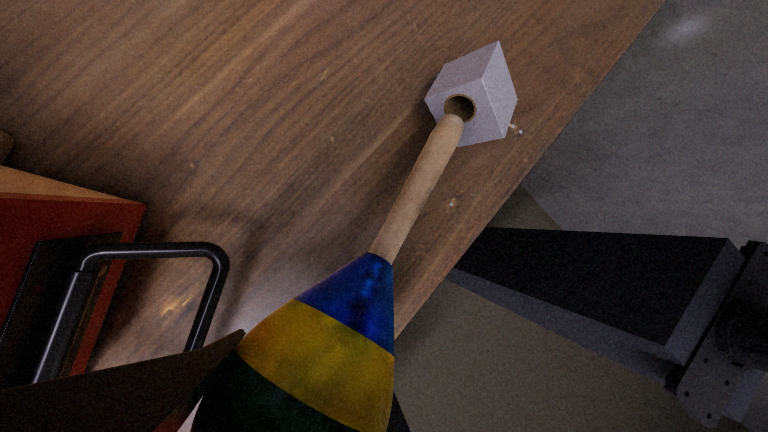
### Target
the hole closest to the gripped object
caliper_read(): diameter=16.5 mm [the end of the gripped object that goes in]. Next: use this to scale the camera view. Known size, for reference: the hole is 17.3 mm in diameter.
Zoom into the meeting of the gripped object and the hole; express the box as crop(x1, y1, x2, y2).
crop(350, 60, 510, 220)
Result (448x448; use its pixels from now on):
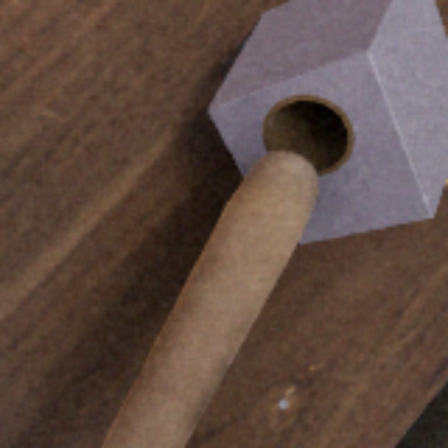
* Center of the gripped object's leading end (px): x=288, y=174
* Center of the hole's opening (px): x=307, y=137
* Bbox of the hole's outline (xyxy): [267, 100, 347, 171]
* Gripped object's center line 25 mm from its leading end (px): x=247, y=250
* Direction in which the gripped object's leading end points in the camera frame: [0.45, -0.77, 0.46]
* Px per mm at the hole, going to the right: 4.7
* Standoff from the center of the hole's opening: 7.4 mm
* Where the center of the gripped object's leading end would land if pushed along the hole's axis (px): x=299, y=153
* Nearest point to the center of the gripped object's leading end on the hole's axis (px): x=296, y=159

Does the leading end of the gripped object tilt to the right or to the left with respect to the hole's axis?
Right

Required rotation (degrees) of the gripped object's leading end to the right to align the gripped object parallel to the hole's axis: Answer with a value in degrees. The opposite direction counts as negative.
-2

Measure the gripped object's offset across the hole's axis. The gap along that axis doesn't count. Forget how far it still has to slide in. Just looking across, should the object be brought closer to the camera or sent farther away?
closer
